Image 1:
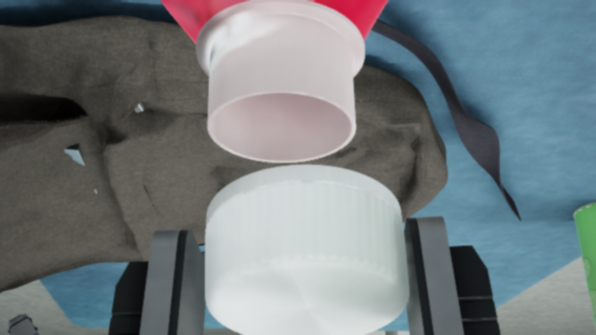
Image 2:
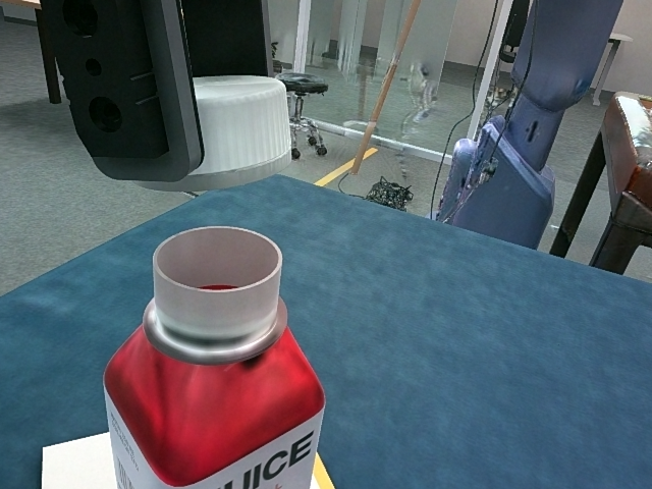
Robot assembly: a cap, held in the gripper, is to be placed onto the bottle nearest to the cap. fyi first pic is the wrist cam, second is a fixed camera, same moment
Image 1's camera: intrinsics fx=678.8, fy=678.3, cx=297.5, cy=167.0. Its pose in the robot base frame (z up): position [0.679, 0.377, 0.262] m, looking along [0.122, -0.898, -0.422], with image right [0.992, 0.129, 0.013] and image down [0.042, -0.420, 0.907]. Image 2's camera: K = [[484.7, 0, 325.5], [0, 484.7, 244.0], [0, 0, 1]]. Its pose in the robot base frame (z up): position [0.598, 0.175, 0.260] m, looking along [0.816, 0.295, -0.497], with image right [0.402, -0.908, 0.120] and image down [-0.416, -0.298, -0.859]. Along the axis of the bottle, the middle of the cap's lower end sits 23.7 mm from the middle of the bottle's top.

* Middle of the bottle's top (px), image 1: (282, 131)
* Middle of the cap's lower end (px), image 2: (212, 165)
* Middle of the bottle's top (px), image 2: (219, 255)
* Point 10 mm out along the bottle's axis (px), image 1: (282, 170)
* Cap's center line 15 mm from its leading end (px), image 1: (306, 285)
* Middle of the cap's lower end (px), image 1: (304, 220)
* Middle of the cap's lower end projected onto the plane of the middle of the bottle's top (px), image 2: (212, 243)
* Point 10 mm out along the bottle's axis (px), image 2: (219, 223)
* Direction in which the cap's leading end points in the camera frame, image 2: [0.05, 0.89, 0.45]
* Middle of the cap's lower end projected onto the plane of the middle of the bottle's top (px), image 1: (302, 121)
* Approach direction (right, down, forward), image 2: [-0.12, 0.86, 0.50]
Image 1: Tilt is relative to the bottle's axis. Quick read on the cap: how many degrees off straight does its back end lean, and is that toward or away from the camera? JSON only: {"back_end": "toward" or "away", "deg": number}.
{"back_end": "toward", "deg": 10}
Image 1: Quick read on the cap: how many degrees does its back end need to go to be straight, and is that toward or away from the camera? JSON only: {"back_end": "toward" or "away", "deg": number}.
{"back_end": "away", "deg": 10}
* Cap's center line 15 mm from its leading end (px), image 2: (203, 106)
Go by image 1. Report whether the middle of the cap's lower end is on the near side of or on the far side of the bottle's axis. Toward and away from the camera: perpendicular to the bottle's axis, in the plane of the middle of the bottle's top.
Near side
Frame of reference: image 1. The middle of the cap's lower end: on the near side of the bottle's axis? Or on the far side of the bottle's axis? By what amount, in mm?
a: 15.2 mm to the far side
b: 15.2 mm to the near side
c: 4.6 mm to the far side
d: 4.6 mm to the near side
d
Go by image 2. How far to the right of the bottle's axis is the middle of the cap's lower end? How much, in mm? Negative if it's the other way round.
-1.9
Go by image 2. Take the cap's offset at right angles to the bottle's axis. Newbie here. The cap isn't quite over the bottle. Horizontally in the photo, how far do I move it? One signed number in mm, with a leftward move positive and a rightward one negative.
-1.9 mm
